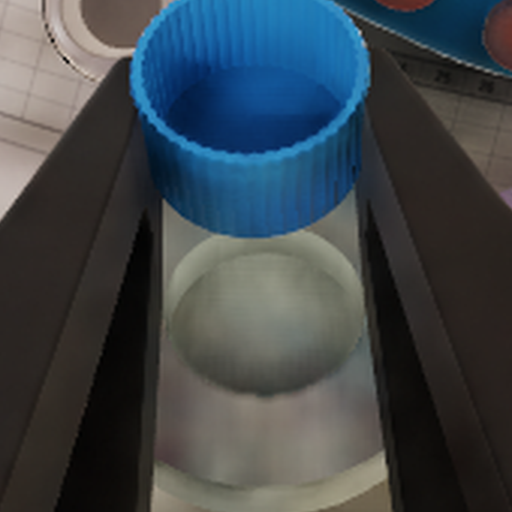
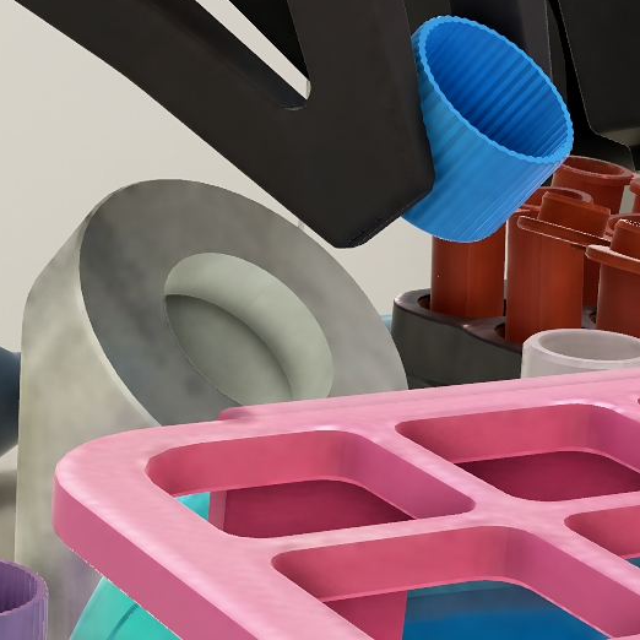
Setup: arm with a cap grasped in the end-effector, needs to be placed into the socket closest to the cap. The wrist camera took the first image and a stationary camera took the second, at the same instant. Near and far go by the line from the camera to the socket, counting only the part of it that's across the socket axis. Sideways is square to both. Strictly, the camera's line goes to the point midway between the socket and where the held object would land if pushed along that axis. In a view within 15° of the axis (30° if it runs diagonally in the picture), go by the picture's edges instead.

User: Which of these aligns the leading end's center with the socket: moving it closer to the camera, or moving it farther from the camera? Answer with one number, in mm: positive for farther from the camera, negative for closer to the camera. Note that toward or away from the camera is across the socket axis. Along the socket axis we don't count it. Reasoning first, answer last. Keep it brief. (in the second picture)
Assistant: The second picture: leading end at [419, 171], socket at [249, 333]
The first picture: leading end at [255, 150], socket at [264, 306]
Let g be the gap along the axis, d the offset away from the second picture's camera, and s the offset to the right in the second picture
s ≈ 1.7 mm
In the second picture it looks 25.9 mm out along the axis: 0.79 g + 0.61 d = 25.9
In the first picture it looks -0.2 mm across the axis (right is positive): -0.92 d - 0.39 s = -0.2
Solving: g = 33.2 mm, d = -0.5 mm
=> +0.5
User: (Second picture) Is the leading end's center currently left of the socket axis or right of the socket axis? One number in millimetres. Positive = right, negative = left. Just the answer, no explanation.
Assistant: +1.7
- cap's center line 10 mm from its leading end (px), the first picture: [251, 91]
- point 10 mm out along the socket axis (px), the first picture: [262, 270]
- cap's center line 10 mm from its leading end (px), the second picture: [473, 113]
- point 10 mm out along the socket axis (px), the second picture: [295, 283]
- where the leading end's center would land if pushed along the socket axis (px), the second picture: [258, 344]
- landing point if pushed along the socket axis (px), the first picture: [262, 294]
